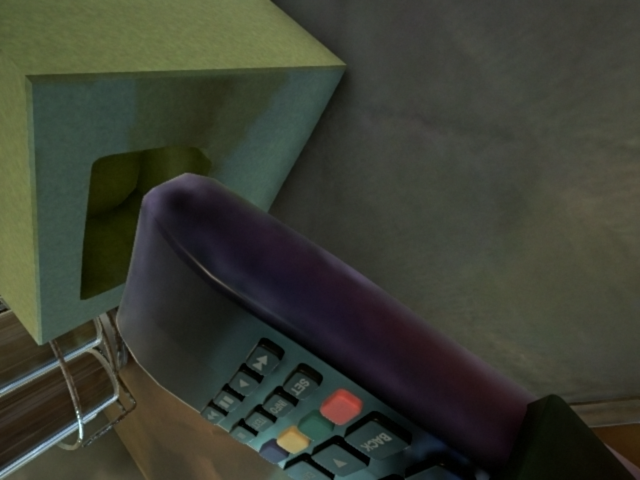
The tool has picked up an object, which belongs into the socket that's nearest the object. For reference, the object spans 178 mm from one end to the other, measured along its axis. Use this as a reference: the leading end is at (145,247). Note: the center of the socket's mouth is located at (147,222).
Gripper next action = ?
Swing the object's back end 13° left and 9° to the near side, pivoting on its leading end. Move the object 3.5 mm right and 3.6 mm to the far side. Then guide it straight in.
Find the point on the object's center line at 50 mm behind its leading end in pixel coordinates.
(340,381)
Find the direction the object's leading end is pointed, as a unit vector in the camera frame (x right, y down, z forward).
[-0.82, -0.58, -0.04]
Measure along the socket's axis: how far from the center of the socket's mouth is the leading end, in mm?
6.4 mm
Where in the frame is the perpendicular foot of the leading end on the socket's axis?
(164,242)
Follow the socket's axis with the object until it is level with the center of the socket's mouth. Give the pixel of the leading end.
(127,226)
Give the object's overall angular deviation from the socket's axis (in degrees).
16°
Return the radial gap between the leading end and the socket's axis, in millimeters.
5.1 mm
